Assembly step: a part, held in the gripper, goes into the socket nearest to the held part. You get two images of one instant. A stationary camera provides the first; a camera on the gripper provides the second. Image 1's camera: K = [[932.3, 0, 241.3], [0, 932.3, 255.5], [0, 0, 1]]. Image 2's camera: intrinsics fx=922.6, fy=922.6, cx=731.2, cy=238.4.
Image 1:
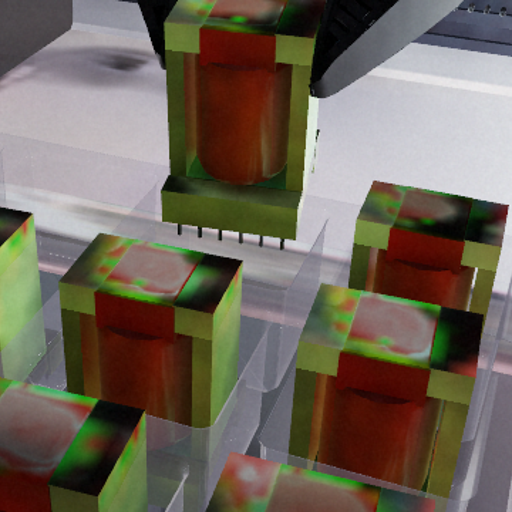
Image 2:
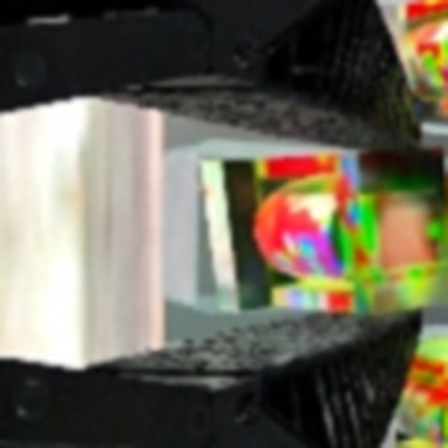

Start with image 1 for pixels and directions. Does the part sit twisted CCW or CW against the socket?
It sits twisted 7.8° CCW.

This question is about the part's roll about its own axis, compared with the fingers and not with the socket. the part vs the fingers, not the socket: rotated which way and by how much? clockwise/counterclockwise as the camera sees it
counterclockwise, 6.7°

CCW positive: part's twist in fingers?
+6.7°

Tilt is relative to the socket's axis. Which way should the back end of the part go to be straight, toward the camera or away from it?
Away from the camera, by 6.4°.

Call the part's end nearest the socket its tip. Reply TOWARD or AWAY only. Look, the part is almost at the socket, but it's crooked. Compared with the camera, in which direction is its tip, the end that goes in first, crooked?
AWAY

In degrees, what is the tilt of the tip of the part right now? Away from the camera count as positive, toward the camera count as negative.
+6.4°

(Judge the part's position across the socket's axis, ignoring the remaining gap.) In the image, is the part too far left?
No

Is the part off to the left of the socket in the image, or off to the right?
It's off to the right.

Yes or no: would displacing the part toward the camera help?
Yes

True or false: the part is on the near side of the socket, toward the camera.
False

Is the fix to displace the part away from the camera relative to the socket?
No
